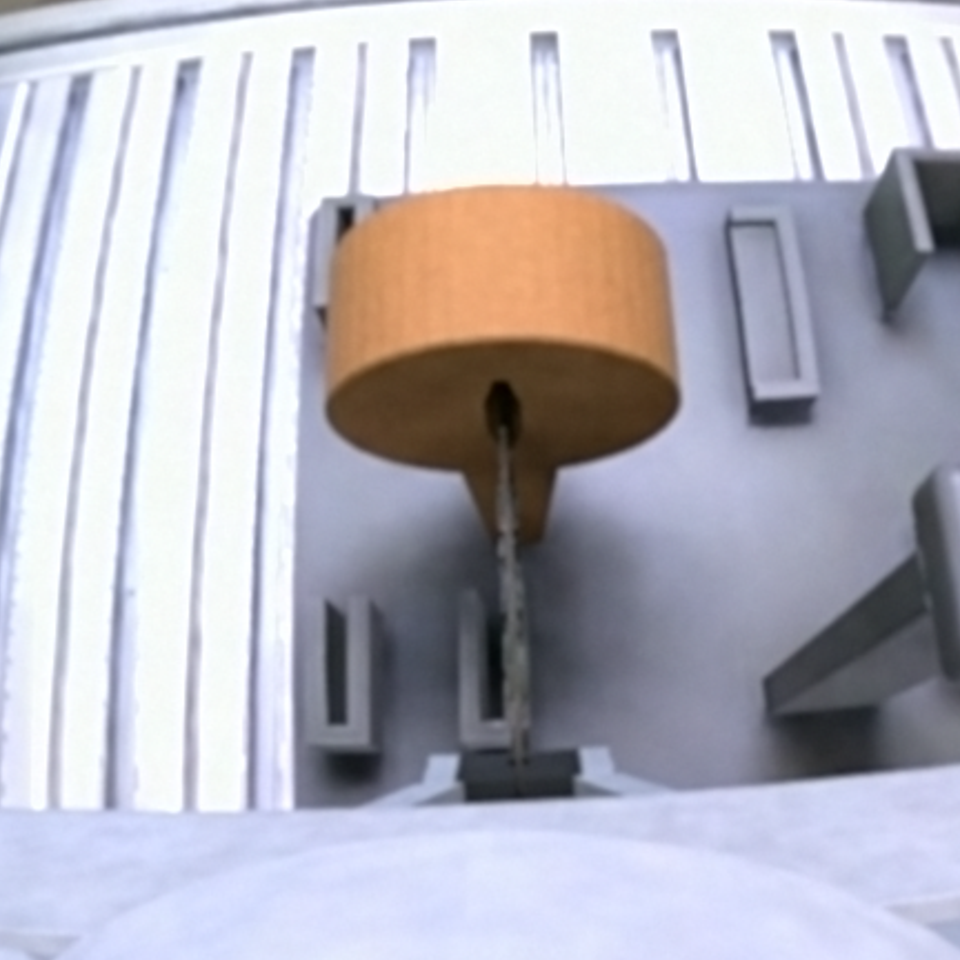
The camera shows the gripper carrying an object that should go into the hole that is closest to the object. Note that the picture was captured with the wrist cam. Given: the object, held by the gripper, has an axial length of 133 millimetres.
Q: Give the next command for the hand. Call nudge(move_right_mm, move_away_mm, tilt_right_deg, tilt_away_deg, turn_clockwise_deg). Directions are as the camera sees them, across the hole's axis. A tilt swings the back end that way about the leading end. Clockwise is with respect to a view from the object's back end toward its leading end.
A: nudge(-0.2, -14.9, -1, 0, 0)
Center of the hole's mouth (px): [503, 417]
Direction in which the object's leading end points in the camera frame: [-0.05, -0.96, 0.29]
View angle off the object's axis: 70°
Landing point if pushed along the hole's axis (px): [505, 446]
